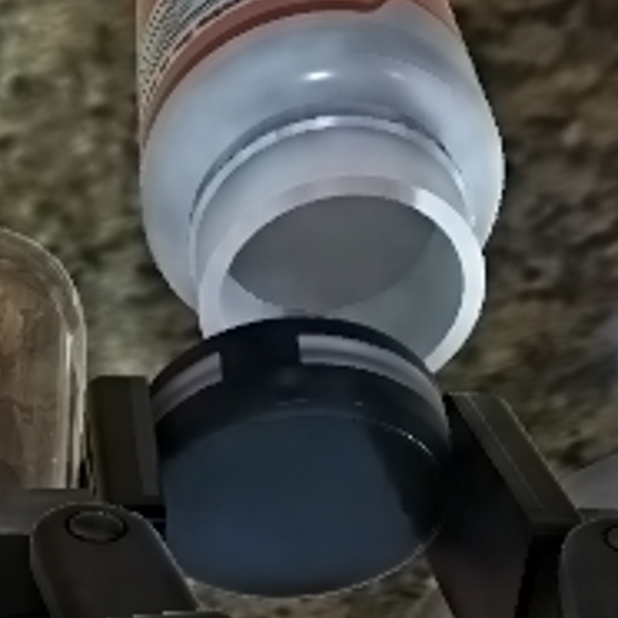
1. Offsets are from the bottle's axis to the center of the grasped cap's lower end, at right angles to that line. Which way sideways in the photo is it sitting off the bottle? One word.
left
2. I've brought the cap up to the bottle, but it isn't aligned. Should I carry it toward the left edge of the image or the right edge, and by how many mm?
The right edge, 9 mm
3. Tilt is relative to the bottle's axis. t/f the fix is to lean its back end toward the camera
true
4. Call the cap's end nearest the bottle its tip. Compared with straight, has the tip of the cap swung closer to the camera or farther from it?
closer
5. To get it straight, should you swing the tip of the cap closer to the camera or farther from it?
farther
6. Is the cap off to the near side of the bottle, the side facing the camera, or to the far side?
far
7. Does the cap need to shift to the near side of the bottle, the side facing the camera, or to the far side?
near
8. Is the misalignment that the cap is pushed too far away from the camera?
Yes
